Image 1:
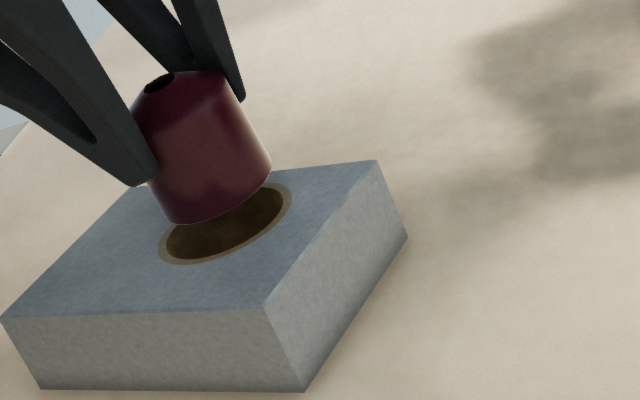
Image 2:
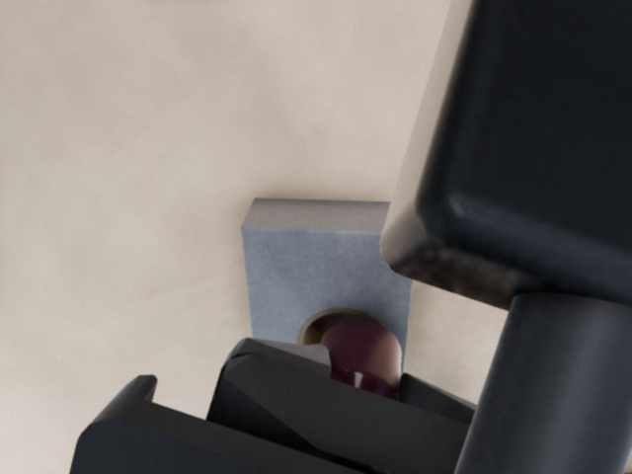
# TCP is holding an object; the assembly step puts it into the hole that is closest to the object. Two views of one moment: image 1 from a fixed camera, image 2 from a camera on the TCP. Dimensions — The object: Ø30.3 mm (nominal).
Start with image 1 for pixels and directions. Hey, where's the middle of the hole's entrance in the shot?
(224, 222)

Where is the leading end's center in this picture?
(218, 188)

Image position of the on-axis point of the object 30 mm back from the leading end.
(162, 89)

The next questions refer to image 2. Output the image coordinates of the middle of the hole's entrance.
(343, 344)

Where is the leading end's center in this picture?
(360, 351)

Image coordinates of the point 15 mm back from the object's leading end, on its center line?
(356, 379)

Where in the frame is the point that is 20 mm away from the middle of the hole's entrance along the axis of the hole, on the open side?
(340, 383)

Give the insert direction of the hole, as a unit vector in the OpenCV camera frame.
[0.10, -0.50, 0.86]

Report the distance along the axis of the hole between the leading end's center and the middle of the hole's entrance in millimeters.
6.1 mm

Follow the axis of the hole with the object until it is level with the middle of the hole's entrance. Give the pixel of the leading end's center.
(360, 340)

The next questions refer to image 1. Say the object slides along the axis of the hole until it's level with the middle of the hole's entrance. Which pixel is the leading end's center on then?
(228, 208)

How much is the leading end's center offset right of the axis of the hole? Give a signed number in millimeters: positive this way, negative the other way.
2.4

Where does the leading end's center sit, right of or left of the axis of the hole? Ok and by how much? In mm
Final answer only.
right, 2.4 mm

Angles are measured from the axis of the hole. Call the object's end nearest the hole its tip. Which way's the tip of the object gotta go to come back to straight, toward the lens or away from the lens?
Toward

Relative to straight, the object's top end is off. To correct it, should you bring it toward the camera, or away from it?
away

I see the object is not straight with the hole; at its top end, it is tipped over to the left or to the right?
It is tipped to the left.

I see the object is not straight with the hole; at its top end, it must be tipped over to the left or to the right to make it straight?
It must be tipped to the right.

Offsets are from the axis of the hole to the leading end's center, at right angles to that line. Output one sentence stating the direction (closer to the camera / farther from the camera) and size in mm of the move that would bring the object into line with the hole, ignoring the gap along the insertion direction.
Move it 6.9 mm closer to the camera.

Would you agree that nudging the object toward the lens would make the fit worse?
No

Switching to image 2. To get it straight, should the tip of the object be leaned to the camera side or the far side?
Lean it 2° to the camera side.

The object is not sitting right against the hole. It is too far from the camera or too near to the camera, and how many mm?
Too near to the camera, by 3.1 mm.

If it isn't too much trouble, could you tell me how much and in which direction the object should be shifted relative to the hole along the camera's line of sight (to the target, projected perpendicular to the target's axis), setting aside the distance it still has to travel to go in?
3.1 mm away from the camera
